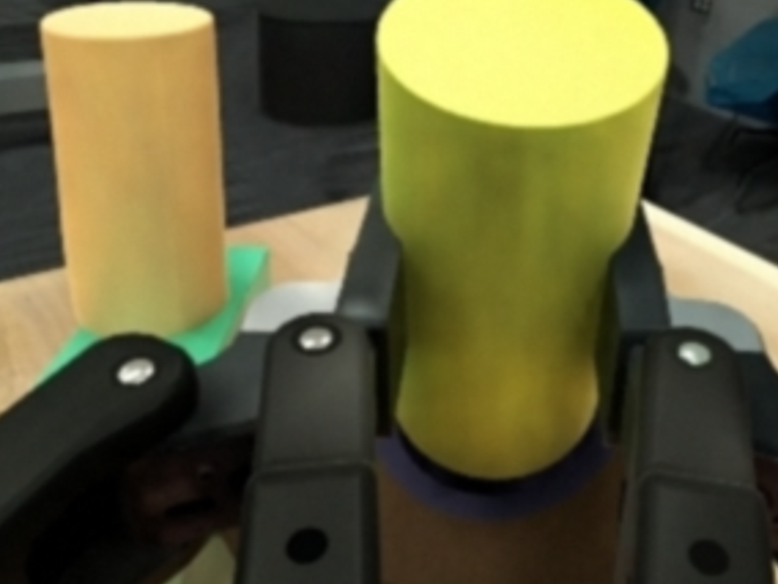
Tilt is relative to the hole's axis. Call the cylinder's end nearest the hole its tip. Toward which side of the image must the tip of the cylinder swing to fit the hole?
Right
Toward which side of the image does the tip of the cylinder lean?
Left
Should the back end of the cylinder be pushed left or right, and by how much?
Left, 8°
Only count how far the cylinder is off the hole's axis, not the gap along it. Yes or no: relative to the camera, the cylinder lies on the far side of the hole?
No
